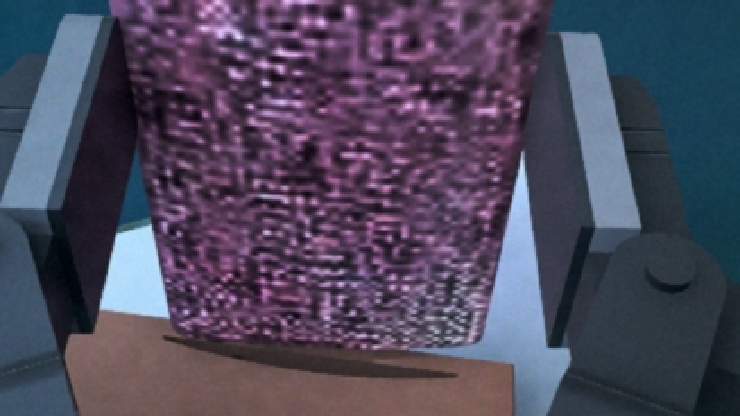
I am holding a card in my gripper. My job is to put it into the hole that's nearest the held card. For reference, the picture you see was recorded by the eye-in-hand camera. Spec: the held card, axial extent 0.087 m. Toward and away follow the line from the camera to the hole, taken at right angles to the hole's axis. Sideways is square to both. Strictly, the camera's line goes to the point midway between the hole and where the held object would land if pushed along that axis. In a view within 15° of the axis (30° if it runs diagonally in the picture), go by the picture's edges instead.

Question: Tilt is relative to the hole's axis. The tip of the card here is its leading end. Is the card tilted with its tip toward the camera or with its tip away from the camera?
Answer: It's tilted 6.2° with its tip toward the camera.

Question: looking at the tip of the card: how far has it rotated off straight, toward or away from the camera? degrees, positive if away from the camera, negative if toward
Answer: -6.2°

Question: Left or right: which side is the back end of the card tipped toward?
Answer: Left

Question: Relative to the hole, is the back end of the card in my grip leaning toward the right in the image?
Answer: No

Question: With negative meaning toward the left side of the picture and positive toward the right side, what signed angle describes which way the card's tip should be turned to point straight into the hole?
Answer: -14.9°
